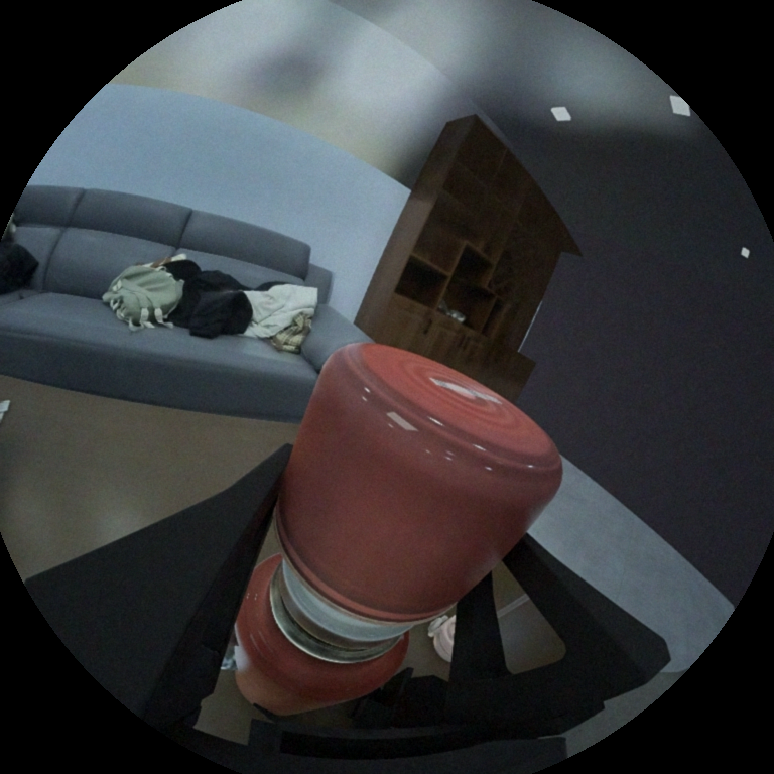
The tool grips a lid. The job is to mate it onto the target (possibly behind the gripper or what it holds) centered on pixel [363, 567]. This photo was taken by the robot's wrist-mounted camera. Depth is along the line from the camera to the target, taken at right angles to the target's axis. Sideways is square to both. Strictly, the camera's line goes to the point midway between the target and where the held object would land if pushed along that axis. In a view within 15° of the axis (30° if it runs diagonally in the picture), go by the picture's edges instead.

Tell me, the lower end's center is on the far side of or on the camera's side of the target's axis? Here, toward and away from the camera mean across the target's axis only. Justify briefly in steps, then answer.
Lower end at [379, 530], target at [363, 567]
Gap along the axis ≈ 15.5 mm
Pushed straight on, it lands at [362, 557]
Its miss has a component of 8.5 px away from the camera
Scale that way ≈ 2.24 px/mm
Offset = 8.5 / 2.24 = 3.8 mm
So: far side
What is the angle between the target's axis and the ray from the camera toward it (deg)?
38°
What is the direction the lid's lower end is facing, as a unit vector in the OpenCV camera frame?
[-0.39, 0.87, 0.30]
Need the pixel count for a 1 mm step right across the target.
3.0
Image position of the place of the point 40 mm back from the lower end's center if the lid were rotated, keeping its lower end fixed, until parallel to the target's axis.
[443, 423]
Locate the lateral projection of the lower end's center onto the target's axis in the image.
[381, 541]
